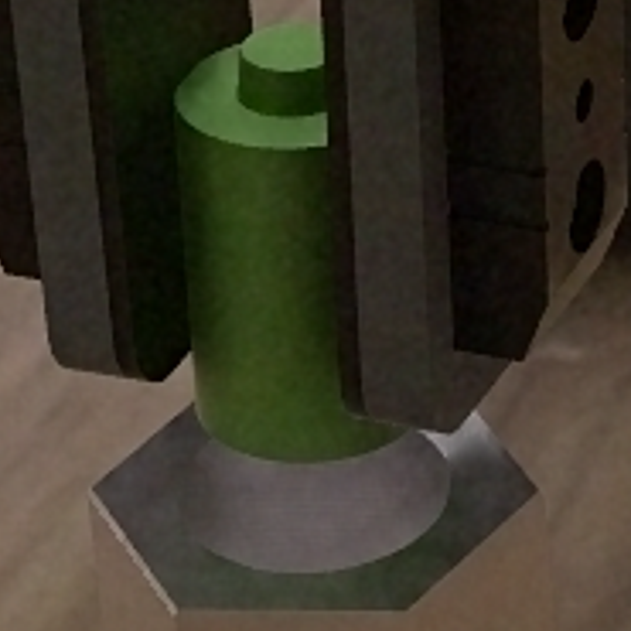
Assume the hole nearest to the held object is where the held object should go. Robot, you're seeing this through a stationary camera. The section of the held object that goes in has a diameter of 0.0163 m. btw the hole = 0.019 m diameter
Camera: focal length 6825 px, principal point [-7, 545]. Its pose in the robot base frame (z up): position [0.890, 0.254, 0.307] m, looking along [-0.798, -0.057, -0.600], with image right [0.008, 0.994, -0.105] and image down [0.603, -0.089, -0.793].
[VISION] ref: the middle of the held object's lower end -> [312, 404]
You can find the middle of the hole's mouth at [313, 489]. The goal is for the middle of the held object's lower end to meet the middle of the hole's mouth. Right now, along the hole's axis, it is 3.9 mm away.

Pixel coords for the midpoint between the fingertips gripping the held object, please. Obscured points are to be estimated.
[298, 248]
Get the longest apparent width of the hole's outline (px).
274 px
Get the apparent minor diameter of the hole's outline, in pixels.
163 px
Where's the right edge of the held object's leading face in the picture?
[428, 396]
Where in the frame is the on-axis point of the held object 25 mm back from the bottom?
[294, 85]
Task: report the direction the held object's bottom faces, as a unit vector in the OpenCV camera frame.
[0.07, 0.85, 0.52]
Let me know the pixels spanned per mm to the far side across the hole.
8.7
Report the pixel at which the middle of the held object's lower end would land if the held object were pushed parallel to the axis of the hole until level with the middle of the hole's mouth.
[316, 449]
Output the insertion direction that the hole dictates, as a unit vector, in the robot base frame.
[0.00, 0.00, -1.00]
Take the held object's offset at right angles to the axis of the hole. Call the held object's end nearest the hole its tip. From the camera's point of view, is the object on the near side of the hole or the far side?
The far side.
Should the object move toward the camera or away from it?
toward
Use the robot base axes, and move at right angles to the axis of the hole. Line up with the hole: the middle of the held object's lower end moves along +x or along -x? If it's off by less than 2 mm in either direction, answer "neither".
+x
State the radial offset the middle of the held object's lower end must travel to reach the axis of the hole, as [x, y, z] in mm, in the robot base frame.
[4.6, -0.4, 0.0]
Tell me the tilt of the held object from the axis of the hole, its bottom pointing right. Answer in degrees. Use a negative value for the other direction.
-2
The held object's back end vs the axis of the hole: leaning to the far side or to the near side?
far side
